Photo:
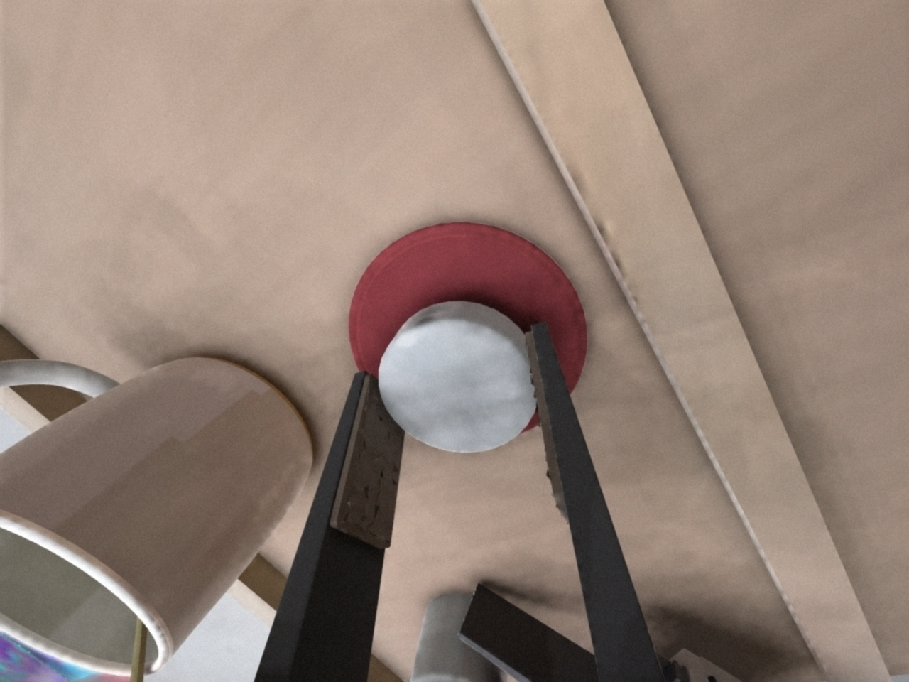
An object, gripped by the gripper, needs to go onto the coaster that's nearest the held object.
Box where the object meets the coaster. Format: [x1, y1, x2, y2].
[180, 0, 700, 520]
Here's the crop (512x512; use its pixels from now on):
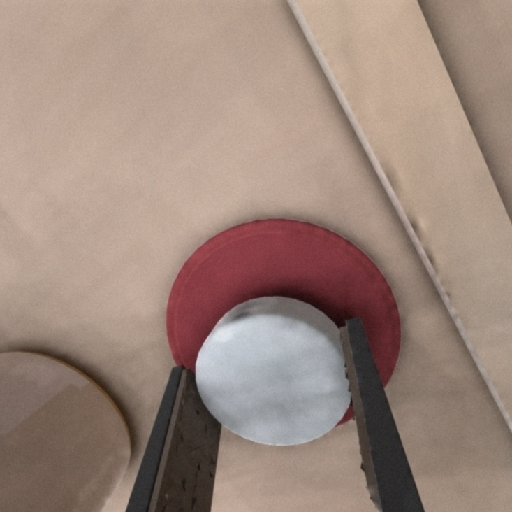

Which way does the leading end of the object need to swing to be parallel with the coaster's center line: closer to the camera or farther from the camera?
farther

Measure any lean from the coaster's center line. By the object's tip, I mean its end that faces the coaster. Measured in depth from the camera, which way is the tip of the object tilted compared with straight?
Toward the camera

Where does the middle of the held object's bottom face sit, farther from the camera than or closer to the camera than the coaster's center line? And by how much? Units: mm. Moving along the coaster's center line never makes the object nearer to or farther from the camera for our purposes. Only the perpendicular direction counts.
1 mm farther

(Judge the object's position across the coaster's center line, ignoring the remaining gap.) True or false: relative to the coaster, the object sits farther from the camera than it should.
True

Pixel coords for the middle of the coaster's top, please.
[277, 342]

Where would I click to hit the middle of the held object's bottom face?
[277, 361]

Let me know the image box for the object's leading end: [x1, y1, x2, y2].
[209, 295, 350, 416]

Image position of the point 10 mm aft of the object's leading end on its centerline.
[273, 378]

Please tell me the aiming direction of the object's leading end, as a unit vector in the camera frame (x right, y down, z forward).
[0.15, -0.46, 0.87]

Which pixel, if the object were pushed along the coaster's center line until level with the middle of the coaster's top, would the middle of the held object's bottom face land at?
[281, 347]
